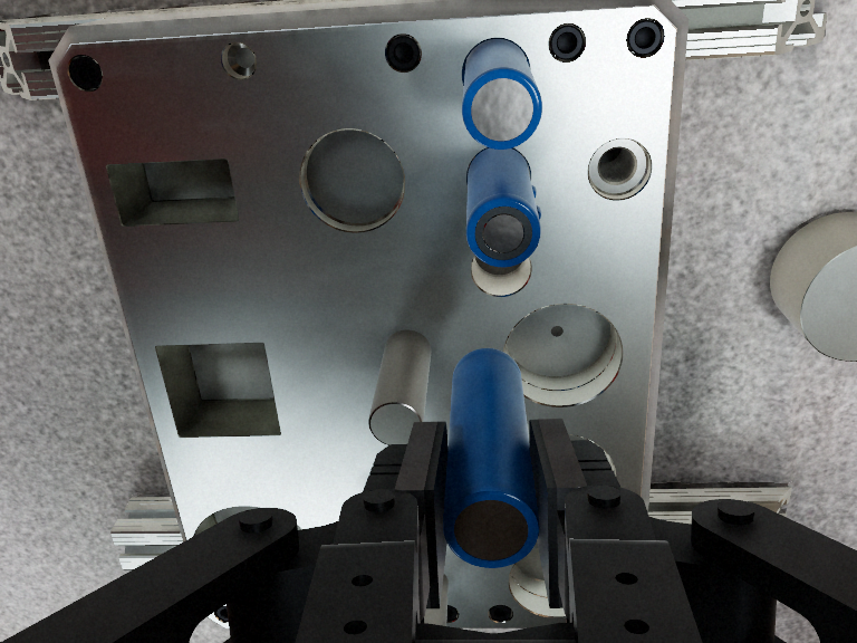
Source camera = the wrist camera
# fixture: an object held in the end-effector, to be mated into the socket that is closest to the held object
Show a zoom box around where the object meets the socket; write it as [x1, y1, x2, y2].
[280, 130, 690, 540]
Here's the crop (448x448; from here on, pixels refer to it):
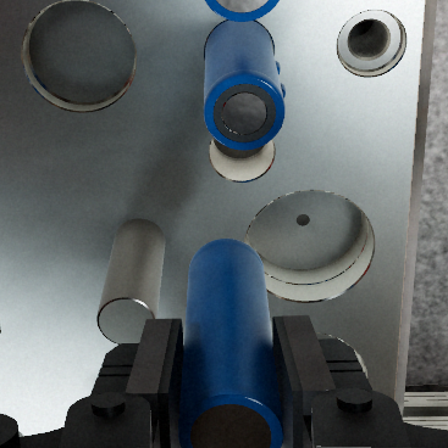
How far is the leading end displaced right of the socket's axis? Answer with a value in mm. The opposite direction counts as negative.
-6
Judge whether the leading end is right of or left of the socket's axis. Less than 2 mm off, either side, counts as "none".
Left
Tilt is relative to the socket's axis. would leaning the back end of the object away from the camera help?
yes
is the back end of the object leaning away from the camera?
no
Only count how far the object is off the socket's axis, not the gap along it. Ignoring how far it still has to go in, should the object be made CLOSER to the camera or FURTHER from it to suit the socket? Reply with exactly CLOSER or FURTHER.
CLOSER
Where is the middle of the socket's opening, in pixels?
[241, 152]
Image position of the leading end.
[226, 270]
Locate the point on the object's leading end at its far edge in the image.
[228, 303]
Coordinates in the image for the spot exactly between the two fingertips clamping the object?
[228, 378]
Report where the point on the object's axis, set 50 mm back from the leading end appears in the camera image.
[229, 391]
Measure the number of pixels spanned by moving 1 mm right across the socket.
3.5
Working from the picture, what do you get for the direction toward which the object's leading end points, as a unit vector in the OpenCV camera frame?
[0.06, -0.38, 0.92]
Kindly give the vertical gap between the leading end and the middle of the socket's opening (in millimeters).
49 mm
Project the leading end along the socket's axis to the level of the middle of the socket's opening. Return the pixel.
[223, 184]
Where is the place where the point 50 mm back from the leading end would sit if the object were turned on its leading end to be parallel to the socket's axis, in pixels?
[231, 408]
